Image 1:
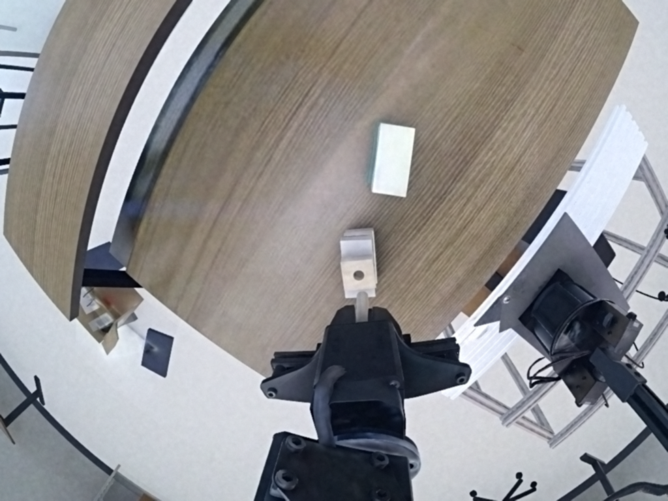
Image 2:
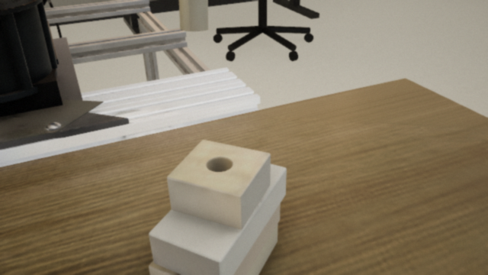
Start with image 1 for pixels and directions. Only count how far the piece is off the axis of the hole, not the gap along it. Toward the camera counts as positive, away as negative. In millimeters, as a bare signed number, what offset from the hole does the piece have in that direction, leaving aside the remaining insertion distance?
3.9

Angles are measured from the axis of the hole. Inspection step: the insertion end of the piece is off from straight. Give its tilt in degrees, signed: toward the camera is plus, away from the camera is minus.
7°

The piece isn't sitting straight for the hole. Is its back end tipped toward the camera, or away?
Away

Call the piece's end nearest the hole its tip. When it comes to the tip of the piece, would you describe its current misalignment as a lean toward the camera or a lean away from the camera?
Toward

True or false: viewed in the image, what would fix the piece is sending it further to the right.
False

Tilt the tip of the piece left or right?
Right

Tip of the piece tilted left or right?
Left

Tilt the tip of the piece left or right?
Right
